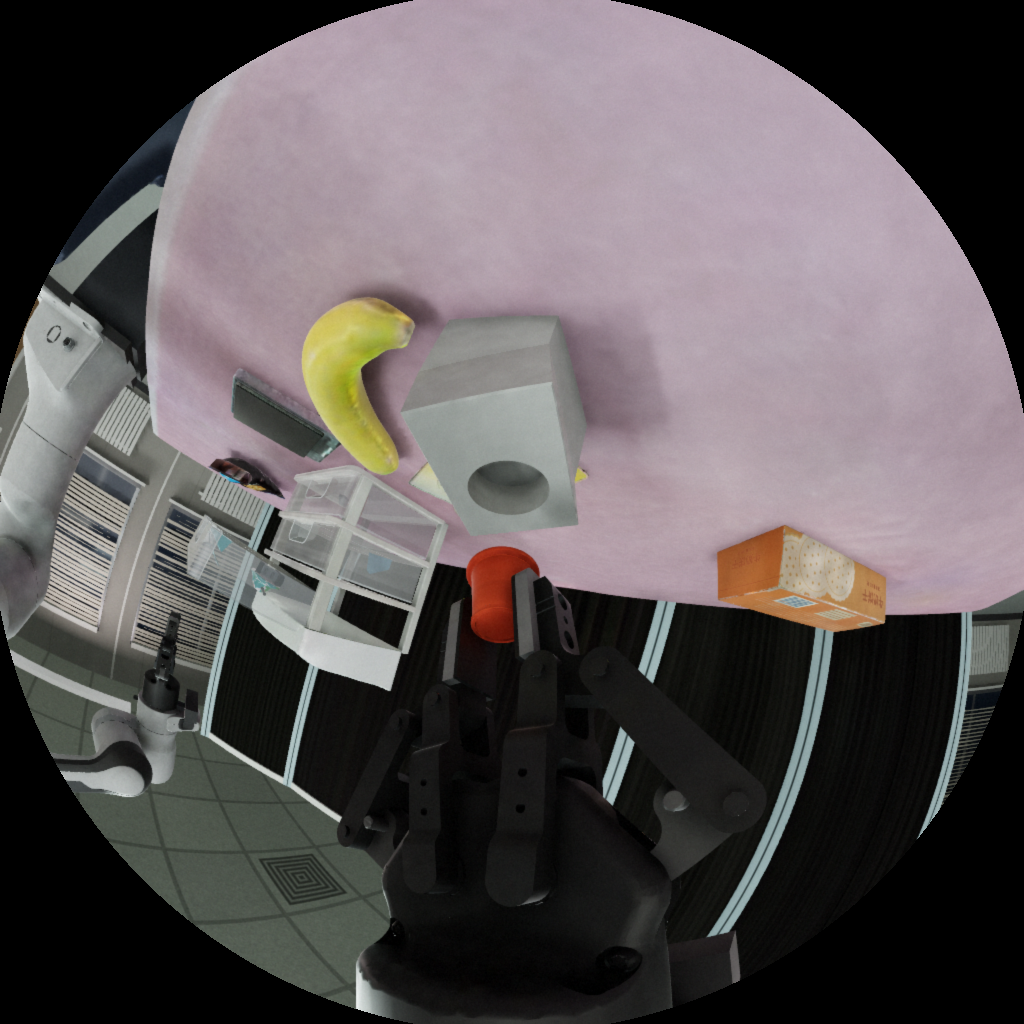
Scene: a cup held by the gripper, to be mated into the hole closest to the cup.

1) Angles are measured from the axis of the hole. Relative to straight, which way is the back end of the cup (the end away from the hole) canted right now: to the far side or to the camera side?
Camera side
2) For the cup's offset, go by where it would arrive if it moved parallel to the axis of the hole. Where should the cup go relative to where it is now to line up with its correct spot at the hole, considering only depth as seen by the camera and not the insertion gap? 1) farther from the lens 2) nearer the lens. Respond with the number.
2
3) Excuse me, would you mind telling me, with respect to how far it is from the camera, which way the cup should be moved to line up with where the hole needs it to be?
Nearer the camera
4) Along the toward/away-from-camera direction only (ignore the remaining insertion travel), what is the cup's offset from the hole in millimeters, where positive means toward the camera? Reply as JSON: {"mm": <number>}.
{"mm": -21.8}
